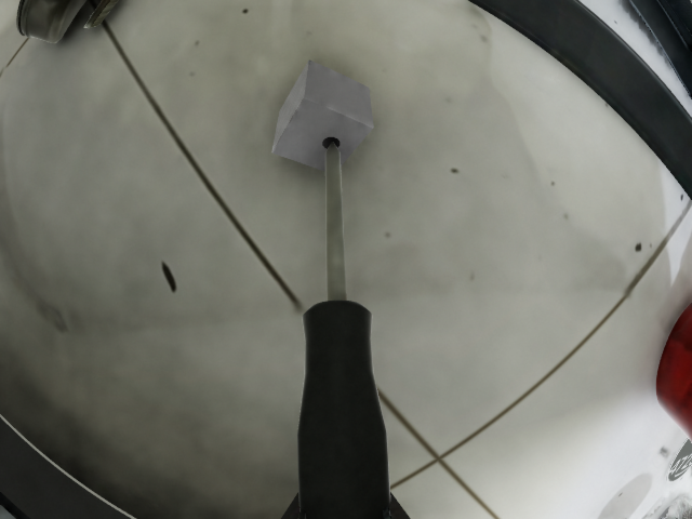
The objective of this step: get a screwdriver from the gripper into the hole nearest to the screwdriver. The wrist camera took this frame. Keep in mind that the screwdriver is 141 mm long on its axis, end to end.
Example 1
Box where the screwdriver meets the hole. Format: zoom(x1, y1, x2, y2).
zoom(270, 100, 390, 220)
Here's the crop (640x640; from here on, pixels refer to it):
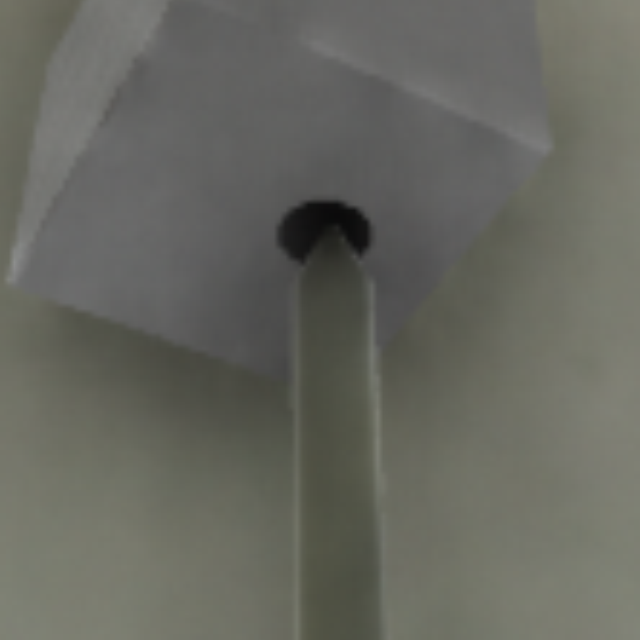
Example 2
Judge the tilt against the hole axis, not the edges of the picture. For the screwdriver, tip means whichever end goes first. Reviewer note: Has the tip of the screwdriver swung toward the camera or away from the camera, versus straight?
The tip has swung 2° away from the camera.
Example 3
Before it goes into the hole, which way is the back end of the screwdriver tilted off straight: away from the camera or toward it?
The back end is tilted 2° toward the camera.
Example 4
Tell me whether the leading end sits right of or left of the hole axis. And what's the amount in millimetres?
Right, 0.5 mm
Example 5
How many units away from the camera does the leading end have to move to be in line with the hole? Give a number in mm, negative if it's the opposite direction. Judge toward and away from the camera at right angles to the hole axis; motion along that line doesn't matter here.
1.9
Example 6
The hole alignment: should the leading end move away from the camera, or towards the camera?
Away
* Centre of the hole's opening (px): [325, 234]
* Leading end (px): [331, 232]
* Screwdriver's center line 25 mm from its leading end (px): [338, 517]
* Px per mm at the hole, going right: 15.1
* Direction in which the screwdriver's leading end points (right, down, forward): [-0.04, -0.86, 0.51]
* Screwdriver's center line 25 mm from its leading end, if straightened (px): [328, 528]
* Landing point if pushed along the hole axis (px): [332, 214]
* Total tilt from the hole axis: 3°
